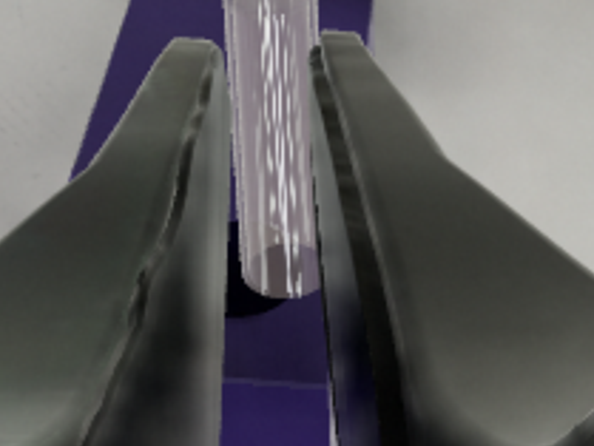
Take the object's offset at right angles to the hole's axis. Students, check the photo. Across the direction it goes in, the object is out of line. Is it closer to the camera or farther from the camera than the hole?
Closer

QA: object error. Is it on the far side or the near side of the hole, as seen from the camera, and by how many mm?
Near side, 5.4 mm

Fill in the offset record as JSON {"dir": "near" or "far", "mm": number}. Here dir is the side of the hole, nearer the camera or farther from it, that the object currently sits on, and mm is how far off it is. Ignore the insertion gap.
{"dir": "near", "mm": 5.4}

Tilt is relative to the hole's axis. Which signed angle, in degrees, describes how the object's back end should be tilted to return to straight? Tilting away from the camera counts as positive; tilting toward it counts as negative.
-8°

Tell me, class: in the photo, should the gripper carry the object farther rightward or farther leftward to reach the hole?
It should carry it farther leftward.

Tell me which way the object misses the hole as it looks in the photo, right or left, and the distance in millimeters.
Right, 5.2 millimeters
